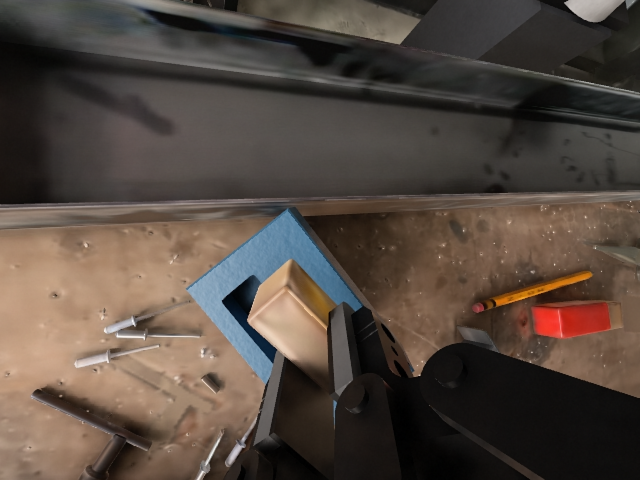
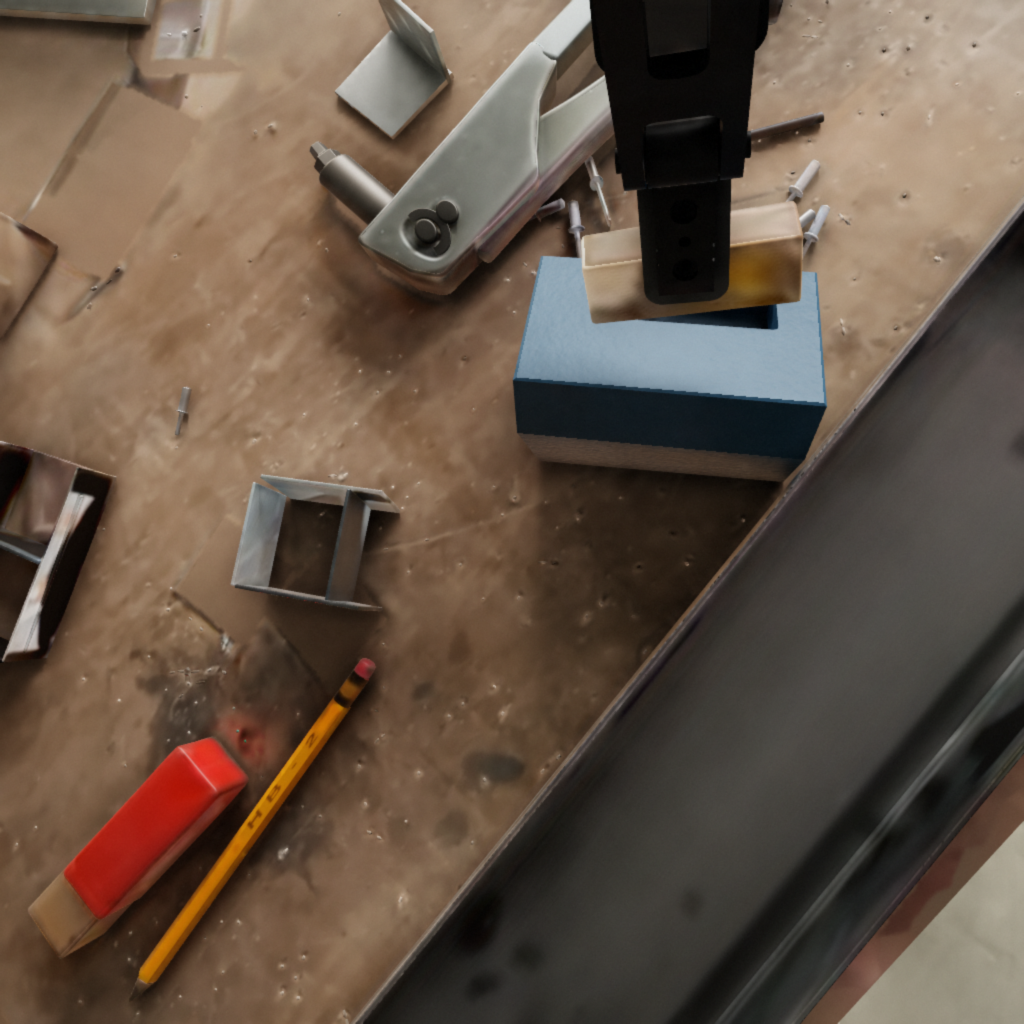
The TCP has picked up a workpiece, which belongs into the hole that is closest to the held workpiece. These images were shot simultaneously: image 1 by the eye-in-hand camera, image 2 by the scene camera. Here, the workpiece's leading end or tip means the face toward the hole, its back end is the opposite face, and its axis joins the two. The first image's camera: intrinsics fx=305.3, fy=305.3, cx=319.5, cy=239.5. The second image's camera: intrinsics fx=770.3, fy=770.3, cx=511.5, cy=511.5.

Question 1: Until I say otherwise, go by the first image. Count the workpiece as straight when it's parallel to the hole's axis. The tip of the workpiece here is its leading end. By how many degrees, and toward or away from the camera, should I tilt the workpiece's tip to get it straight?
11 degrees, away from the camera.
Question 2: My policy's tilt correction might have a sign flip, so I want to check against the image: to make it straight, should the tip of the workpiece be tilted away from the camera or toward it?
The tip should be tilted away from the camera.
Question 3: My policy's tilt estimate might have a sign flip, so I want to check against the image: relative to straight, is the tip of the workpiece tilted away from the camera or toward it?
The tip is tilted toward the camera.
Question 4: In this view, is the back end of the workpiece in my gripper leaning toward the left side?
No
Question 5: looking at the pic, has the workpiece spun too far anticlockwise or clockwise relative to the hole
anticlockwise
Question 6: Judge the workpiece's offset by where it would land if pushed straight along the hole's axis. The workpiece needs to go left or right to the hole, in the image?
Left
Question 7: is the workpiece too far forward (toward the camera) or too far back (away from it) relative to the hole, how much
too far forward, 23.4 mm
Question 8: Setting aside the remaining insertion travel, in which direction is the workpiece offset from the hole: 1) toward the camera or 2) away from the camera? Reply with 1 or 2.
1
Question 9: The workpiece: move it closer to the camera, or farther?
Farther
